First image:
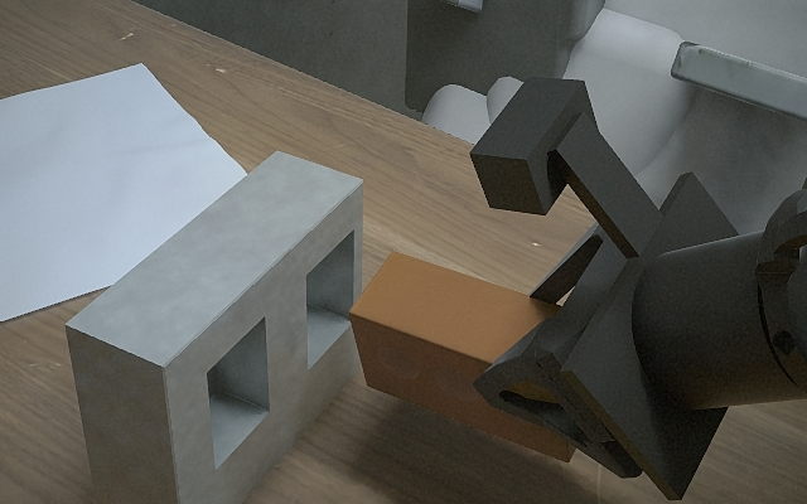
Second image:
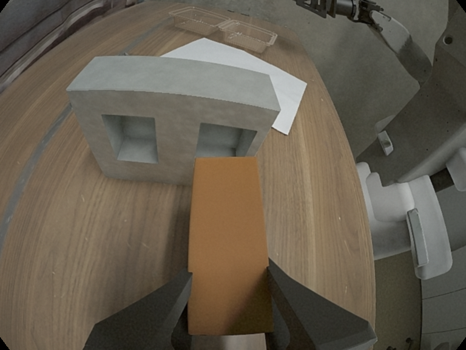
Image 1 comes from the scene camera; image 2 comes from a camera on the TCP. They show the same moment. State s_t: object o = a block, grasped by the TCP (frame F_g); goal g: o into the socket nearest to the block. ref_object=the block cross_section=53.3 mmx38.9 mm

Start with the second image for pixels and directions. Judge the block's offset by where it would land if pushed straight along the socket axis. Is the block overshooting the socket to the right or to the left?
right

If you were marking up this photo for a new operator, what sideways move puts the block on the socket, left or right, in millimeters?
Left, 3.1 mm

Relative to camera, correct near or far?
Near

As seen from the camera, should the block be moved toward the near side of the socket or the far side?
near

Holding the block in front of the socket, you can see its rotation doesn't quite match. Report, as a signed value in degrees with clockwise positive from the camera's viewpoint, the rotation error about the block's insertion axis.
-13.6 degrees

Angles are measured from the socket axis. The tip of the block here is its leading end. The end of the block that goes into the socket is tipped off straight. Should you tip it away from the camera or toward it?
toward

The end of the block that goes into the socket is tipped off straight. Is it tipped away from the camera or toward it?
away
